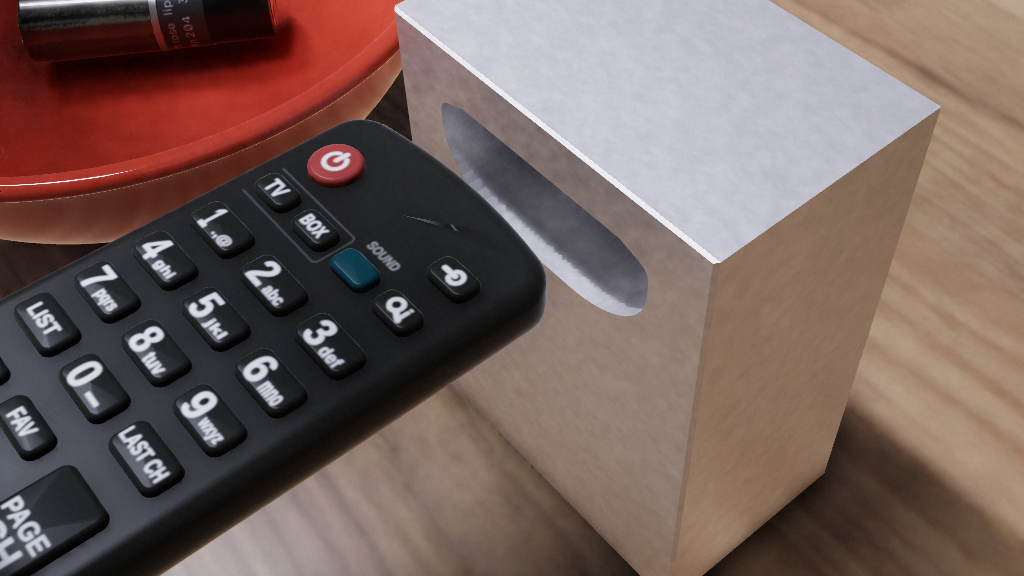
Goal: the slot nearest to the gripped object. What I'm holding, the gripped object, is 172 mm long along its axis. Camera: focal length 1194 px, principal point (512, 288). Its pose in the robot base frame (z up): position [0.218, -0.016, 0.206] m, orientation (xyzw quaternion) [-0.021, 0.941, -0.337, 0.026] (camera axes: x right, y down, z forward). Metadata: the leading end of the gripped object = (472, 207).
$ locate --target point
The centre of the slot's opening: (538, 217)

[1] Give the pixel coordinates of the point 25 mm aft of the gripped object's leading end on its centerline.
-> (327, 298)
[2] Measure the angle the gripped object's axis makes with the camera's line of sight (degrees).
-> 67
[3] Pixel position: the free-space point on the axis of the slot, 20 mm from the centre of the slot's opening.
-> (430, 285)
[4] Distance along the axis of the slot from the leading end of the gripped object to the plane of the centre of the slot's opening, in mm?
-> 9.2 mm
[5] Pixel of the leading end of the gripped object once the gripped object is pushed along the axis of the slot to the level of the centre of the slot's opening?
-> (522, 177)
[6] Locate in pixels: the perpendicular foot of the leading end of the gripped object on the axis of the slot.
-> (489, 248)
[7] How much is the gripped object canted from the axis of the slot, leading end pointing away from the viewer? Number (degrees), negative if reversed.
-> 0
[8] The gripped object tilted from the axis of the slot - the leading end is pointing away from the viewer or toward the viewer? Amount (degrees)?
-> 0 degrees
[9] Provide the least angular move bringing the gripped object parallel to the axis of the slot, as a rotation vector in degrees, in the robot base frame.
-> [0, -1, 0]
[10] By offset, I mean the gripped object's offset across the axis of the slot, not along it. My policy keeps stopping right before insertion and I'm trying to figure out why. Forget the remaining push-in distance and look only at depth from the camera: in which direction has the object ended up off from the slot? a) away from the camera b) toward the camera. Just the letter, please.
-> b
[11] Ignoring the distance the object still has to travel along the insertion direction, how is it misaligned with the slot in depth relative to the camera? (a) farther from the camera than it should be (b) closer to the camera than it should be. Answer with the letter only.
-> b
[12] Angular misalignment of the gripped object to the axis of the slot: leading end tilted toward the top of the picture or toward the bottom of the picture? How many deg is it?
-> 1 degree up
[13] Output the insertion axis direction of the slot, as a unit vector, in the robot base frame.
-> [-0.74, -0.68, 0.00]
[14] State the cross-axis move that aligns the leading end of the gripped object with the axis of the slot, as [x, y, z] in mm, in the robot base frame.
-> [-2.3, 2.5, -5.8]
